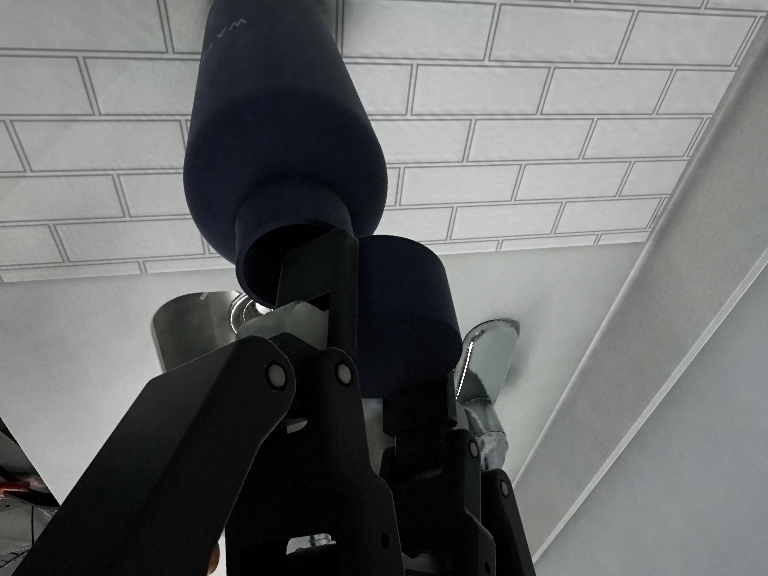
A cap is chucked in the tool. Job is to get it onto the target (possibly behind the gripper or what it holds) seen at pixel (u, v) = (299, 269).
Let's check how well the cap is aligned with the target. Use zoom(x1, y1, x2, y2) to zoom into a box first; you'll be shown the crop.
zoom(150, 40, 590, 480)
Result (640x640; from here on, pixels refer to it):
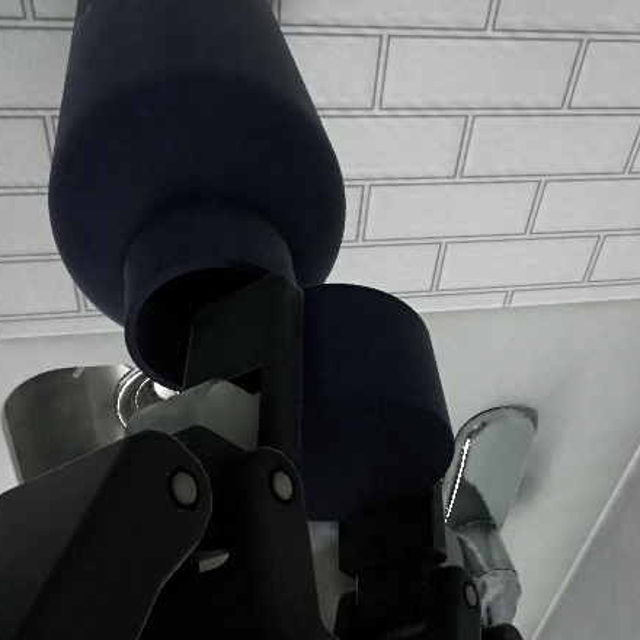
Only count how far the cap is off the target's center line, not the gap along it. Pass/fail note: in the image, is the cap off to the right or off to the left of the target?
Off to the right
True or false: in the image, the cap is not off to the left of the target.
True
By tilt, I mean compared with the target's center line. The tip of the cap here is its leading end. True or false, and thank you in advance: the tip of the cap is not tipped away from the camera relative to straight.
True
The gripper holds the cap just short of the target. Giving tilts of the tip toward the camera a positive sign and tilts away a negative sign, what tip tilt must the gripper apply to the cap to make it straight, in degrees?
-7°
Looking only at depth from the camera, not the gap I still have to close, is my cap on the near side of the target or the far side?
It's on the far side.
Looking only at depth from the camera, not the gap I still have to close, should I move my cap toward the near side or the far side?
Toward the near side.
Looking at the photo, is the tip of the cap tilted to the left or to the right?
To the right.
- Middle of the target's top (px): (217, 333)
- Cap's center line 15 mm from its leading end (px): (334, 416)
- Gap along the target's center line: 8.1 mm
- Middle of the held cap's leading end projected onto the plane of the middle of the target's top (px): (319, 331)
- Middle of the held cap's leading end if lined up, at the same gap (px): (221, 359)
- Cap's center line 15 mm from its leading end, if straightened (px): (342, 409)
